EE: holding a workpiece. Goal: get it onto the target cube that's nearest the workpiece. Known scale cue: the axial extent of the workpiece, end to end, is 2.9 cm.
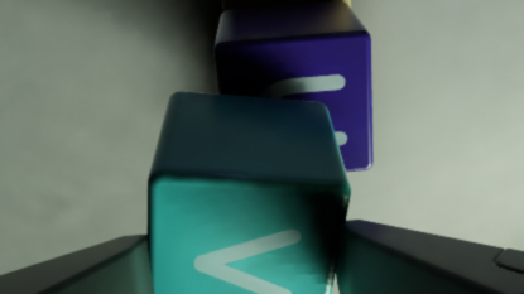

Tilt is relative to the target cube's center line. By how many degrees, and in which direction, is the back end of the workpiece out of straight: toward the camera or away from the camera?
4°, away from the camera

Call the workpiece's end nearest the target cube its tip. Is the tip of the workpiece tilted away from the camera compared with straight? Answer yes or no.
no

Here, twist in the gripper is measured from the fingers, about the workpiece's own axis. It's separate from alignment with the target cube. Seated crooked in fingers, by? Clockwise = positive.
+8°

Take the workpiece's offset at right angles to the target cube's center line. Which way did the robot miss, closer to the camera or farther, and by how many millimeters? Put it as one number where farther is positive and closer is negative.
+9 mm

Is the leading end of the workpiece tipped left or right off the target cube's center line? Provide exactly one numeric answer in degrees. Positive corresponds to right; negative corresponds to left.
0

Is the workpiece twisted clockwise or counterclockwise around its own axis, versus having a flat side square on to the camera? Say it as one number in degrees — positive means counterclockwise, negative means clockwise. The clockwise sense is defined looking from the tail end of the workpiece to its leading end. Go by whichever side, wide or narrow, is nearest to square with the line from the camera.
-5

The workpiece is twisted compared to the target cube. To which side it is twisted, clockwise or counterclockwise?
Clockwise

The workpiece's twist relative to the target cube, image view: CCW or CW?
CW
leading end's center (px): (244, 162)
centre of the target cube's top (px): (297, 111)
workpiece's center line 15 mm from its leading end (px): (244, 206)
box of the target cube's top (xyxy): [211, 30, 375, 185]
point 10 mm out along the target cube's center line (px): (301, 132)
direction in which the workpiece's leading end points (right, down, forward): [-0.09, -0.47, 0.88]
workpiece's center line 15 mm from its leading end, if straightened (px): (243, 200)
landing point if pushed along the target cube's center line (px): (244, 158)
